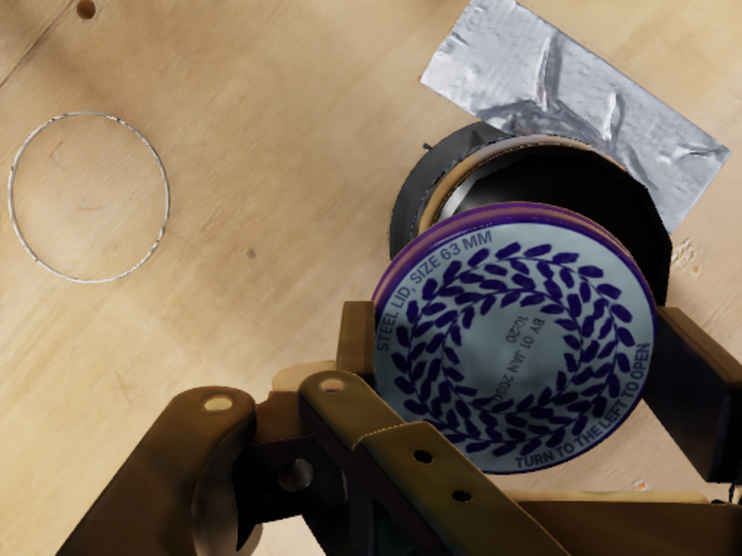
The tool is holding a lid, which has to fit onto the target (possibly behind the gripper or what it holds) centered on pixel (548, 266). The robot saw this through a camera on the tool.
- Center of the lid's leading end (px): [506, 339]
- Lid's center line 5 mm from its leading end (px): [510, 349]
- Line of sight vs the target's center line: 8.1°
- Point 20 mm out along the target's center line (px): [558, 274]
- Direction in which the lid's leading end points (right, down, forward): [0.00, -0.38, 0.93]
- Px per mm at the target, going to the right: 4.1
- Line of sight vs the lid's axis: 29.2°
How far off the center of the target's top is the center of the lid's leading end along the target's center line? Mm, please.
Can't tell exactly from nearly end-on: roughly 6 to 25 mm. A side view would settle it.
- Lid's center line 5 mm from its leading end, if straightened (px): [507, 343]
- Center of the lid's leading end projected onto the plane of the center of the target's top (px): [503, 329]
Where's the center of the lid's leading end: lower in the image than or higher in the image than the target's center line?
Lower
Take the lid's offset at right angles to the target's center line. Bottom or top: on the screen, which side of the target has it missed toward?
bottom
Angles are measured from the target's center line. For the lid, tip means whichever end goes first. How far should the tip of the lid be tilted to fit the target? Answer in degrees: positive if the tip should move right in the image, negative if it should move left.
+7.5°
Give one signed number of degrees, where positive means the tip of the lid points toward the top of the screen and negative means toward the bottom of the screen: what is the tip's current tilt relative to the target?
16.3
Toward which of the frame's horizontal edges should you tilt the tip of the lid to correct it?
Toward the bottom edge
